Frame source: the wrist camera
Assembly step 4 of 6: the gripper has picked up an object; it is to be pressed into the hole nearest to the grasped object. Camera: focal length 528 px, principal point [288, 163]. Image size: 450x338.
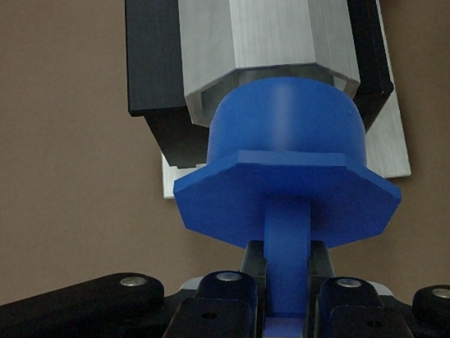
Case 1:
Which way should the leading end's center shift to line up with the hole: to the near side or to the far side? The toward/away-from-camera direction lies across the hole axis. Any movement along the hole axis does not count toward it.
far side
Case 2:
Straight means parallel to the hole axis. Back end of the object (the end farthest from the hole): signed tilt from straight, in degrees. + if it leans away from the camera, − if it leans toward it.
-12°
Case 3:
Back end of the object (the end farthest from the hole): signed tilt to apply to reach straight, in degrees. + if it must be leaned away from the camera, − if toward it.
12°
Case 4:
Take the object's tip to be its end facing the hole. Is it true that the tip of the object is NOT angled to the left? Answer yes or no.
yes
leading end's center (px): [287, 120]
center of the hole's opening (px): [272, 104]
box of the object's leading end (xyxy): [215, 75, 360, 154]
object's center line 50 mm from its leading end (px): [284, 272]
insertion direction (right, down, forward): [-0.12, -0.95, 0.28]
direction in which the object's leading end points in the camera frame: [0.01, -0.88, 0.47]
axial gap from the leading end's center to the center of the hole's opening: 11.0 mm
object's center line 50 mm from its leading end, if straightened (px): [307, 278]
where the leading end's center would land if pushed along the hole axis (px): [283, 88]
